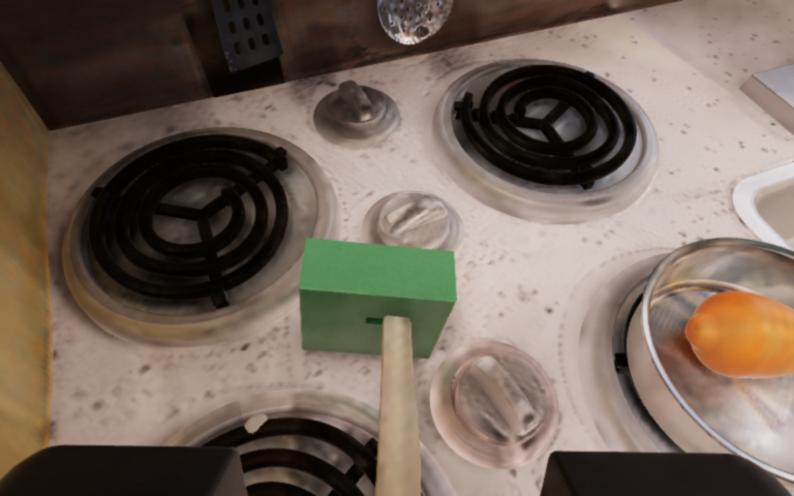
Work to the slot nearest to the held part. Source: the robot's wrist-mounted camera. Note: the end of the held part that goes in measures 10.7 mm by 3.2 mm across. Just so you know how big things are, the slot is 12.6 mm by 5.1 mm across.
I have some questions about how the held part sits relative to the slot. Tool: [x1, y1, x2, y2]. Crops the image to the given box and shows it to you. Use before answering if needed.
[300, 260, 460, 420]
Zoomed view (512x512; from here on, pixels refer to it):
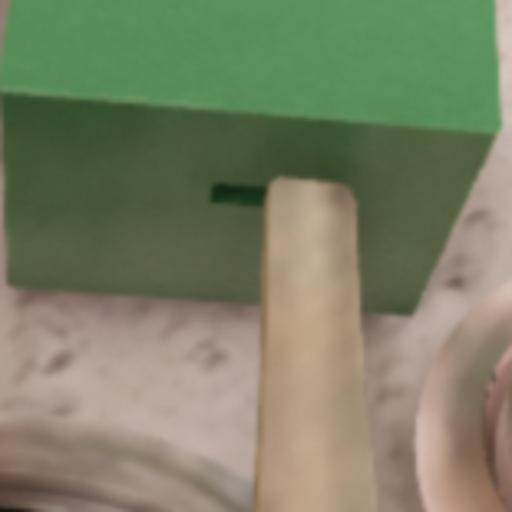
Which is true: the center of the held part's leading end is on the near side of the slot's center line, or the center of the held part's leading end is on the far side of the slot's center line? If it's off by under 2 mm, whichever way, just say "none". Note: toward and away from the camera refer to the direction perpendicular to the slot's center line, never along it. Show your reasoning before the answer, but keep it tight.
Leading end at (309, 188), slot at (262, 197)
Gap along the axis ≈ 2.2 mm
Pushed straight in, it lands at (309, 171)
Its miss has a component of 26.9 px to the near side
Scale that way ≈ 3.87 px/mm
Offset = 26.9 / 3.87 = 7.0 mm
Final answer: near side
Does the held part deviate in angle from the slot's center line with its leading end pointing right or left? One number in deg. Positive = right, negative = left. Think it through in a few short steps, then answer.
Leading end at (309, 188)
30 mm back along its center line: (306, 424)
If it were straight, that would be at (303, 440)
The difference has a component of 1.2 px right
At about 9.37 px/mm, that's 1.2 / 9.37 = 0.1 mm
Its rear end leans asin(0.1 / 30) = 0° that way
Final answer: 0
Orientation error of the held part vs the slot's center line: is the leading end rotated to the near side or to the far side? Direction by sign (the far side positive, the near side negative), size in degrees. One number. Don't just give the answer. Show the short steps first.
If it were straight, the held part would be seen about 63° from end-on
It's seen about 55° from end-on
Its rear end leans 63 - 55 = 8° to the near side, so its leading end points to the far side
Final answer: 8
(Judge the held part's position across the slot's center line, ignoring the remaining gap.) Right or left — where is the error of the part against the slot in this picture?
Right
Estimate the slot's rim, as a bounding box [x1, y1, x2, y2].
[209, 183, 316, 210]
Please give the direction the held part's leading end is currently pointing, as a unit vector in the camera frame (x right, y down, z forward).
[0.01, -0.73, 0.68]
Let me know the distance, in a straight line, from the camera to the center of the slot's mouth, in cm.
20.1 cm
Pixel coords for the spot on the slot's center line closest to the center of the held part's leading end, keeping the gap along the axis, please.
(262, 213)
